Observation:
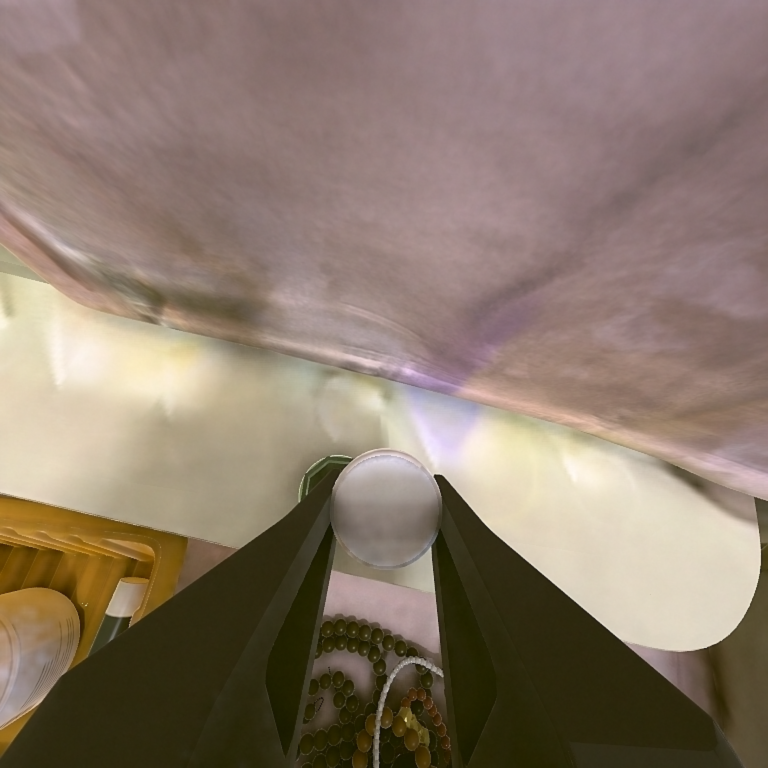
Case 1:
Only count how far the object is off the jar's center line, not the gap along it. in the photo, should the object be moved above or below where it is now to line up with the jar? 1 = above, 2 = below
1

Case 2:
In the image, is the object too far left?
No

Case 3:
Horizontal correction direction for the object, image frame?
left

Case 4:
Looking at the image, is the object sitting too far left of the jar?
No

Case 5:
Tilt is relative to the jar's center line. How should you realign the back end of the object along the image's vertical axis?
Tilt it up

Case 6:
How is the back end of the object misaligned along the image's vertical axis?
Tilted down

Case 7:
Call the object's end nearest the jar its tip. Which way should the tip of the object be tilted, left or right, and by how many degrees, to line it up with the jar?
Left, 7 degrees

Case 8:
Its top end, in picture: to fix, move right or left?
right
